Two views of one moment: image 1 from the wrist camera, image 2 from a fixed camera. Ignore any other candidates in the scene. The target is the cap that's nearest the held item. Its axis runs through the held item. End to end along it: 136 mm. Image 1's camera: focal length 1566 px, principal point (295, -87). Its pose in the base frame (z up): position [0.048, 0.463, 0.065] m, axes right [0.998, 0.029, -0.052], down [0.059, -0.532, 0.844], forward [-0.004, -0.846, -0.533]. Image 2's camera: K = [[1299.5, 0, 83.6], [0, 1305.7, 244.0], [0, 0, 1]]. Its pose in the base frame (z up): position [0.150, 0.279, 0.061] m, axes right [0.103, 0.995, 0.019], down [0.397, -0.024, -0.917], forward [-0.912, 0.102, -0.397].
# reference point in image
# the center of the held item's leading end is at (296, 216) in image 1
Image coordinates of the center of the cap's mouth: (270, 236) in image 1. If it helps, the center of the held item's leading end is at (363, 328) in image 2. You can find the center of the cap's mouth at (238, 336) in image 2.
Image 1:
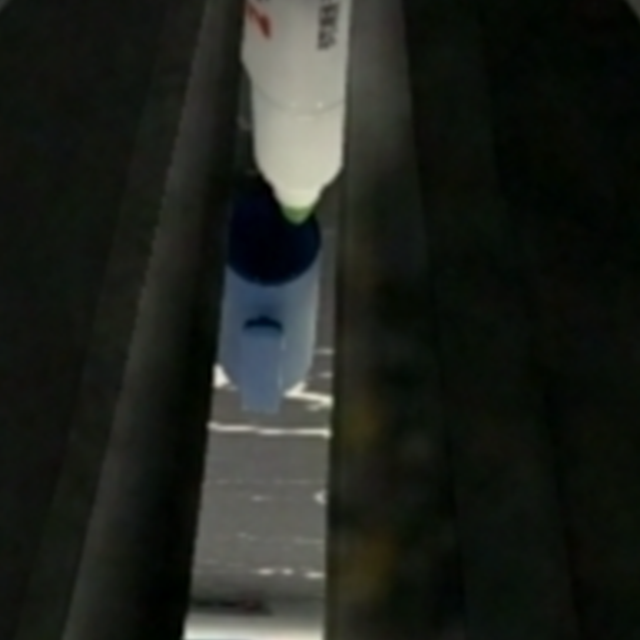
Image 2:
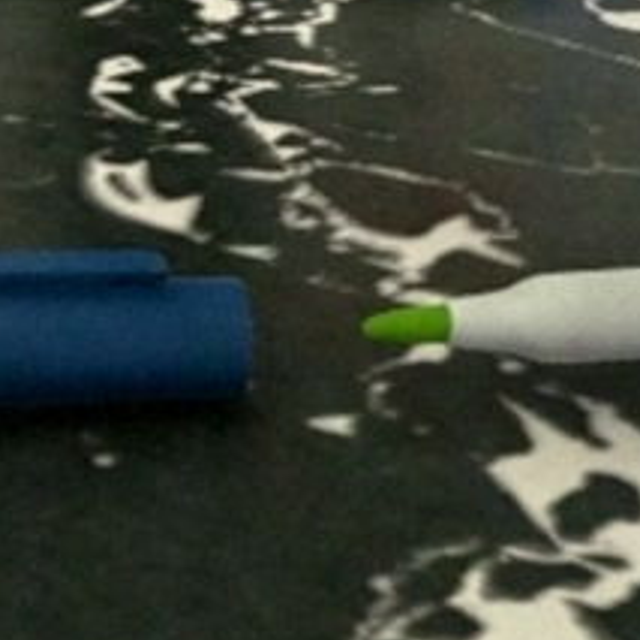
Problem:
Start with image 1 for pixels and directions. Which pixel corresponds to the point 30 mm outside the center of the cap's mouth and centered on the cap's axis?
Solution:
(275, 113)
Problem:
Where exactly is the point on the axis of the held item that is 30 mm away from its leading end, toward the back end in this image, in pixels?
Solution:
(303, 87)
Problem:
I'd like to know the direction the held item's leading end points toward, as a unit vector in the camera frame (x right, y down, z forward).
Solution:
[-0.02, 0.51, 0.86]
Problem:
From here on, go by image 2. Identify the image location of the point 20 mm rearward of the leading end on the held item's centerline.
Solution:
(574, 316)
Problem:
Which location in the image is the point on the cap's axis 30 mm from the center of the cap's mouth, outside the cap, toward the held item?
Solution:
(551, 328)
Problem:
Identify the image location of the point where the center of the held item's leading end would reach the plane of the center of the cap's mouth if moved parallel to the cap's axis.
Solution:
(245, 331)
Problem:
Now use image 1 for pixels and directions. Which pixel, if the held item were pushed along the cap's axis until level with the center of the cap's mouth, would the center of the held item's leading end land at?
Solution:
(293, 255)
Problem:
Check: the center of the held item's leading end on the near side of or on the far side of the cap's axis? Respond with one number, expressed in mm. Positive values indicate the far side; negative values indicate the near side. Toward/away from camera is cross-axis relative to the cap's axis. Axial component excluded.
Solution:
-2
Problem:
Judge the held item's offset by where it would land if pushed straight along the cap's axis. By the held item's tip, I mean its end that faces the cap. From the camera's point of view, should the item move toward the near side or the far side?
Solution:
Toward the far side.
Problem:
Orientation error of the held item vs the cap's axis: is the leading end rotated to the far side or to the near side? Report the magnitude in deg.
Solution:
far side, 1°
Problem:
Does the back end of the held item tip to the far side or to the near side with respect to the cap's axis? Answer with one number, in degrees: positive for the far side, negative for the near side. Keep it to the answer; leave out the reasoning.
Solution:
-1
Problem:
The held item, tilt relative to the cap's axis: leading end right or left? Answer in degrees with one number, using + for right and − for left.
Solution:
0
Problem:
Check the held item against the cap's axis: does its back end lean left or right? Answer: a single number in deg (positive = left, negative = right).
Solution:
0
